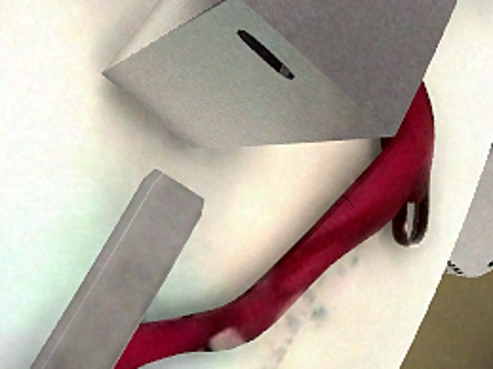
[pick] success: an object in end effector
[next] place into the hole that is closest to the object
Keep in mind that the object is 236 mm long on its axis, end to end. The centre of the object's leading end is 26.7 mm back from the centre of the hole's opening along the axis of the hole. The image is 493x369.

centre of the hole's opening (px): (265, 55)
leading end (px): (180, 184)
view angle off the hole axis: 65°
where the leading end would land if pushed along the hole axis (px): (266, 57)
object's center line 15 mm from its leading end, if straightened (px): (125, 261)
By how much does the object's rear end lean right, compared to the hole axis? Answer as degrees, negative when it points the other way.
5
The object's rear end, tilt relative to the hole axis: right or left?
right
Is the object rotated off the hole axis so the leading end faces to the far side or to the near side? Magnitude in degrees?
1° to the far side
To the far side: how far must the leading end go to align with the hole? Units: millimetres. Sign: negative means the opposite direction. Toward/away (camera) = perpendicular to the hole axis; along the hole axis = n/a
-0.7
